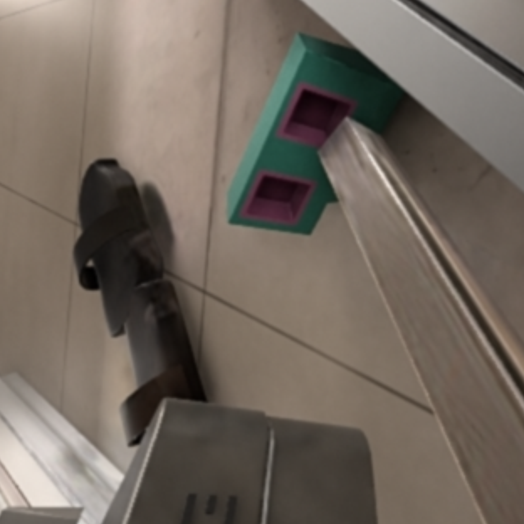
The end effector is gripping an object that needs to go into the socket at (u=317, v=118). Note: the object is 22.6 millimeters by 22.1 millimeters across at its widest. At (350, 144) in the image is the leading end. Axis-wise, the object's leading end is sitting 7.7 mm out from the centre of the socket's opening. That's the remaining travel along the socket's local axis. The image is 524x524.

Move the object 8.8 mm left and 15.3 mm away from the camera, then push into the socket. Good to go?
No. That move goes the wrong way. Swing the object's rear end 2.3° left and 2.8° toward the camera, pivoting on its leading end. Roll it 13.2° counterclockwise, as seen from its rear end. Shift the object 8.8 mm left and 15.3 mm toward the camera. Then guide it straight in.
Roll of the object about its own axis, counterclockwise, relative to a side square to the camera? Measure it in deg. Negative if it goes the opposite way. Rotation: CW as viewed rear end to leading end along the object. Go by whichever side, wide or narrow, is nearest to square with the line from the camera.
26.3
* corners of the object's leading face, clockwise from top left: (346, 115), (381, 136), (353, 170), (316, 152)
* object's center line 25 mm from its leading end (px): (367, 175)
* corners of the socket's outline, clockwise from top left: (303, 88), (351, 104), (330, 146), (282, 132)
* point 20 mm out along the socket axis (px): (326, 140)
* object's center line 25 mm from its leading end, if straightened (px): (364, 174)
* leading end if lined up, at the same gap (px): (320, 126)
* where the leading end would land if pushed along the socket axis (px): (346, 136)
